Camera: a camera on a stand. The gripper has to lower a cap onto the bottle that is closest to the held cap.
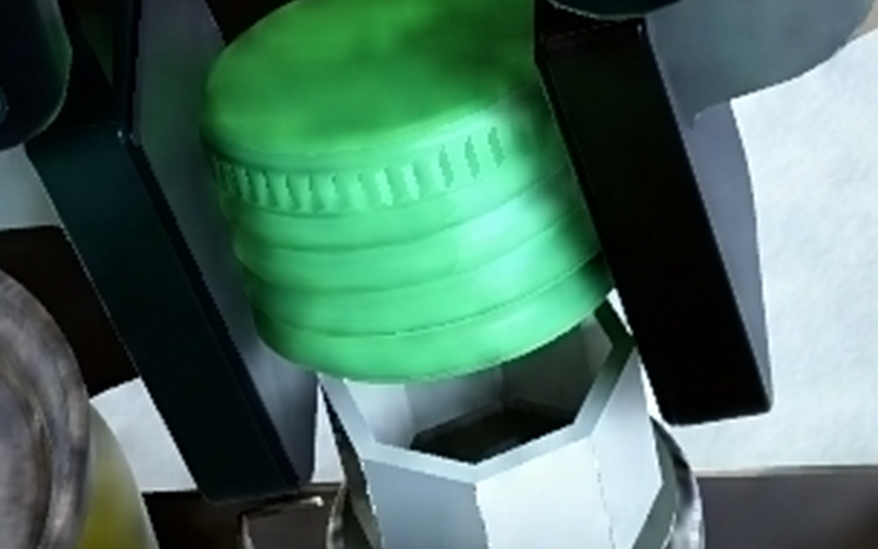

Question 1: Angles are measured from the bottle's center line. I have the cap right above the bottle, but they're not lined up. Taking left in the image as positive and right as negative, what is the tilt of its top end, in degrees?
3°

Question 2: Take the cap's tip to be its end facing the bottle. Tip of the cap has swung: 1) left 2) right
2

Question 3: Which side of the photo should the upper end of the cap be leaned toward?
The right.

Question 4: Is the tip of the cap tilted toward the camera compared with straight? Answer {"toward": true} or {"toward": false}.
{"toward": true}
